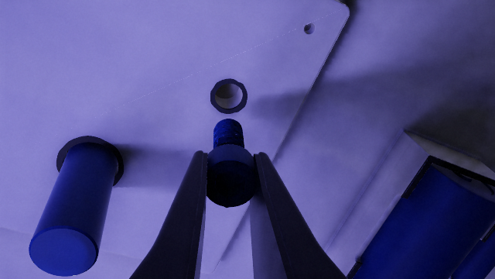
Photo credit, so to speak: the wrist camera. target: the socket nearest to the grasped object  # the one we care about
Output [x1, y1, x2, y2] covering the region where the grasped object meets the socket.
[120, 40, 280, 200]
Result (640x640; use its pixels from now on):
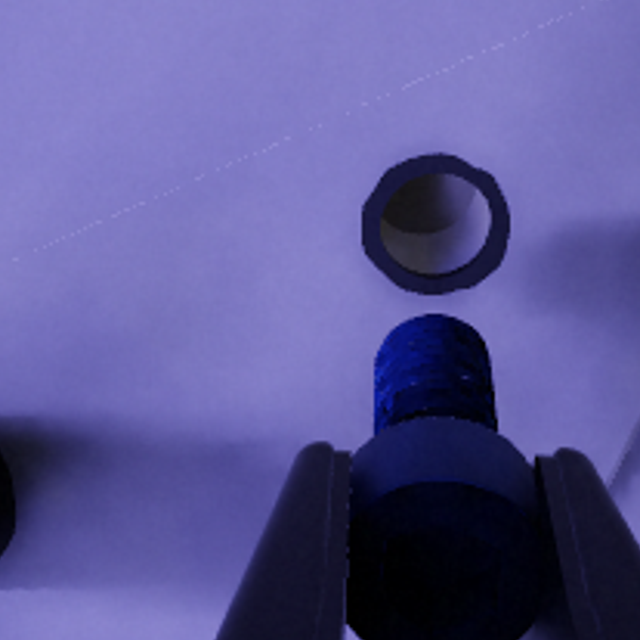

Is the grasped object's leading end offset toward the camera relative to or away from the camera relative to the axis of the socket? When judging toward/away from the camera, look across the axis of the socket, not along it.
away

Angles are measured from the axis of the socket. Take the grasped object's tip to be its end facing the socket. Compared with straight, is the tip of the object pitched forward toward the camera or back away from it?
The tip is pitched back away from the camera.

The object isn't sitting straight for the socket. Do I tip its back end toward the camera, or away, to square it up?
Away

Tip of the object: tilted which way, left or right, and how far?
5.9° to the right

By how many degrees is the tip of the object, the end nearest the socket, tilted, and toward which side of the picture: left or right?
5.9° to the right

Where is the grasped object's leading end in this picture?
x=433, y=363

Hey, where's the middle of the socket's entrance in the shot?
x=436, y=226

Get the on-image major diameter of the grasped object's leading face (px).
116 px

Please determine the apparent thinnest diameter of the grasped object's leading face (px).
104 px

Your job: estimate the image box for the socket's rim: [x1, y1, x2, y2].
[379, 173, 491, 279]

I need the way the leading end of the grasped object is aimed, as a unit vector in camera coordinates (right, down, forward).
[-0.04, -0.45, 0.89]

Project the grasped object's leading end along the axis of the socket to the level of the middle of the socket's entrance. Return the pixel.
x=408, y=268

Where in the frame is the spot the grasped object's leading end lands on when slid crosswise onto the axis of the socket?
x=464, y=317

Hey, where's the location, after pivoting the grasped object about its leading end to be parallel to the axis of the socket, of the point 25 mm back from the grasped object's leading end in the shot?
x=482, y=553

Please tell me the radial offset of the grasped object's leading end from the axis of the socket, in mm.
4.1 mm

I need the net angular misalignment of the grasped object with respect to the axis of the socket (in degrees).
6.3°
